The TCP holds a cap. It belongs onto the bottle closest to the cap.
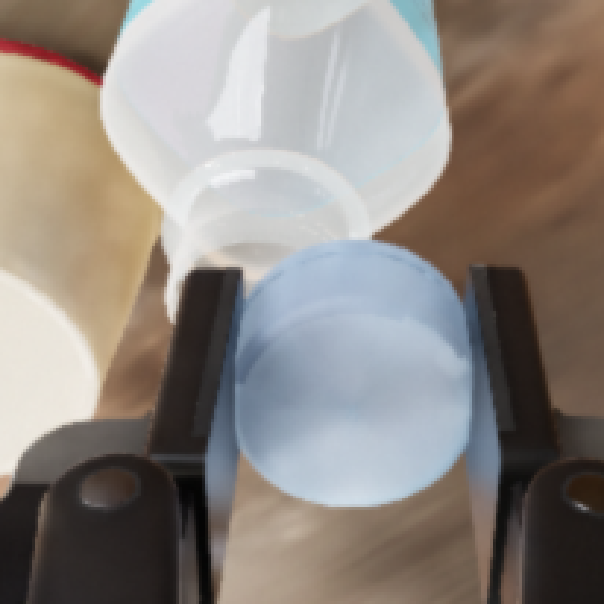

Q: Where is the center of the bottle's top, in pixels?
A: (260, 308)

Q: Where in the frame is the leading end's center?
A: (353, 342)

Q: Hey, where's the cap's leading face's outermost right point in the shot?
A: (469, 347)

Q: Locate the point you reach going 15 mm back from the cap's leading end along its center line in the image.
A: (353, 408)

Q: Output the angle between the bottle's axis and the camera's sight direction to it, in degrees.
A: 42°

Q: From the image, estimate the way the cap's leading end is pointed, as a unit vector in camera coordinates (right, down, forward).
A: [-0.04, -0.40, 0.92]

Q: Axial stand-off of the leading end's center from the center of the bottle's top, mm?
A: 11 mm

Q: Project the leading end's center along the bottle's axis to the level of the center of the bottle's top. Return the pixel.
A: (352, 286)

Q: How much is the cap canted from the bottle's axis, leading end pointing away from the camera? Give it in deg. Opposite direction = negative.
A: +12

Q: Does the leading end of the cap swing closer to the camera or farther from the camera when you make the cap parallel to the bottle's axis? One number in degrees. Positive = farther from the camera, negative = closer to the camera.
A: -12

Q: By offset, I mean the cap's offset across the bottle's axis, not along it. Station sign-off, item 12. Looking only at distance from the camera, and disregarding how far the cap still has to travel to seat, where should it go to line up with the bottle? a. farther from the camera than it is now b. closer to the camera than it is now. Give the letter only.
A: a

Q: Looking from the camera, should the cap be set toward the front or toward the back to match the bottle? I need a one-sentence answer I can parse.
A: It should be set toward the back.
